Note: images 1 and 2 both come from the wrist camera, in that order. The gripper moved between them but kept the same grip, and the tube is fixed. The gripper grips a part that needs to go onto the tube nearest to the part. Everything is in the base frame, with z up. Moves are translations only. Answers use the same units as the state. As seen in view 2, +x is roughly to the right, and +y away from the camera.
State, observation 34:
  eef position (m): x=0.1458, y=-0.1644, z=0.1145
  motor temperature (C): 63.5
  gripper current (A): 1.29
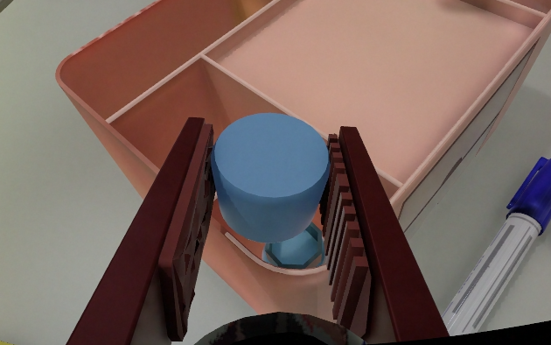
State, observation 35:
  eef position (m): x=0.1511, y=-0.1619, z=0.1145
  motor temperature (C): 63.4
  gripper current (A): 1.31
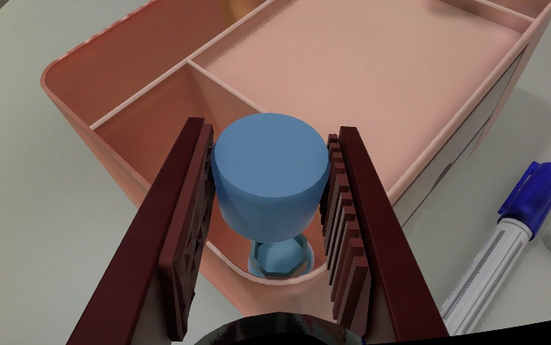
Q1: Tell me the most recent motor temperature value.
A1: 63.4 C

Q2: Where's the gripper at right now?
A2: x=0.1511, y=-0.1619, z=0.1145
